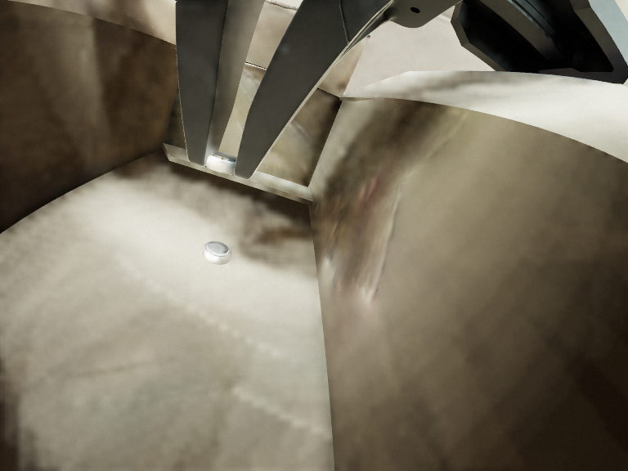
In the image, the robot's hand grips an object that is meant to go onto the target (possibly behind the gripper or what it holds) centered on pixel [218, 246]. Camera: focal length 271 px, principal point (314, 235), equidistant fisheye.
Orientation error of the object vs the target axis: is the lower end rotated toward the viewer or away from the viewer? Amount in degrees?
Toward, 5°

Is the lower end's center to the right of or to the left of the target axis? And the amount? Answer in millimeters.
Left, 4 mm

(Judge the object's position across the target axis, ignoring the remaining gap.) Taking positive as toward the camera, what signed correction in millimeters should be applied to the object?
-5 mm

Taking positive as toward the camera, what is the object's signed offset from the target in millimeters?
+5 mm
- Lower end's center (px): (222, 169)
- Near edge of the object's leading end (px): (220, 173)
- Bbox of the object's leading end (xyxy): [204, 163, 239, 175]
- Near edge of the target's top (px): (217, 254)
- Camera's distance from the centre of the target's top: 8.1 cm
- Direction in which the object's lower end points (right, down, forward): [-0.34, 0.88, 0.33]
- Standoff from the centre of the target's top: 25 mm
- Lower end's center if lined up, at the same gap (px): (238, 167)
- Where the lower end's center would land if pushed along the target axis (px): (203, 253)
